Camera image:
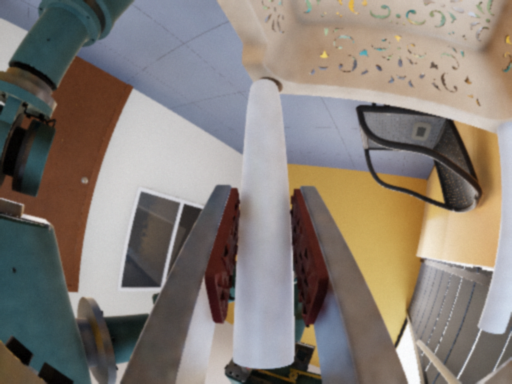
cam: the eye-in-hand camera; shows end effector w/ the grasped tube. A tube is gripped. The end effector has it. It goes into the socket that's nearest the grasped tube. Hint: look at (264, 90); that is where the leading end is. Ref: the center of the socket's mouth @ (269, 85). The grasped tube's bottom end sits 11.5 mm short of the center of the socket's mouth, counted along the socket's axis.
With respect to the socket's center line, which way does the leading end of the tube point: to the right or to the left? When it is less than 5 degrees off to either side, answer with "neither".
left
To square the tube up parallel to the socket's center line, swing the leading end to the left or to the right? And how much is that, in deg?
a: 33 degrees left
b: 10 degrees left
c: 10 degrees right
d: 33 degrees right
c
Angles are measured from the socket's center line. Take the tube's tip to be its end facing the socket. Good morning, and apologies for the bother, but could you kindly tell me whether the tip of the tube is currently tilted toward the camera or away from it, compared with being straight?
Away
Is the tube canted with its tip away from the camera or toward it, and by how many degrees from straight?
Tip away from the camera, 24°
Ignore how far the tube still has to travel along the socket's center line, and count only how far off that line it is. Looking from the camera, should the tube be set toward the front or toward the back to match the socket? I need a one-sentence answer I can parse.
It should be set toward the back.
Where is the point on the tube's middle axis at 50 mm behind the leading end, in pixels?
(264, 162)
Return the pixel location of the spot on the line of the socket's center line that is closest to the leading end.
(265, 100)
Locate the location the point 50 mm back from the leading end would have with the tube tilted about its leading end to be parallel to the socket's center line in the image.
(238, 177)
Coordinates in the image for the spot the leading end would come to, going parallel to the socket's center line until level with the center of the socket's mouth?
(269, 74)
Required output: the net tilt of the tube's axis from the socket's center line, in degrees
26 degrees
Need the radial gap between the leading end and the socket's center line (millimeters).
10.6 mm
